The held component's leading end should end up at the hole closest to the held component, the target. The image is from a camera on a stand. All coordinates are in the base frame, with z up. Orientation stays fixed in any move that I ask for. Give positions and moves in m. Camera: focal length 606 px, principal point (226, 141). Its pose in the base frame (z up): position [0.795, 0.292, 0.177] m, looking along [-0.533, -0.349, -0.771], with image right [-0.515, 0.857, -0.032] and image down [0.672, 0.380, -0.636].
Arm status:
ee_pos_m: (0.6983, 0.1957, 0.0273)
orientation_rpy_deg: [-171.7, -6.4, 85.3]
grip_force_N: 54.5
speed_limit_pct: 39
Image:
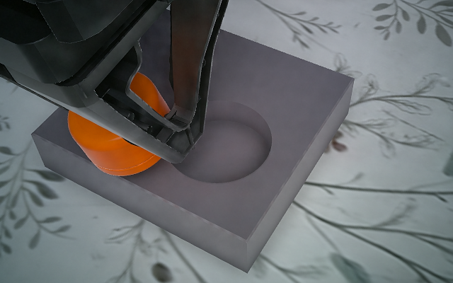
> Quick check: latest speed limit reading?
39%

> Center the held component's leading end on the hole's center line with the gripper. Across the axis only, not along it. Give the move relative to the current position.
(-0.0169, 0.0226, 0.0000)

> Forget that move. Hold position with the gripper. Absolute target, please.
(0.6983, 0.1957, 0.0273)
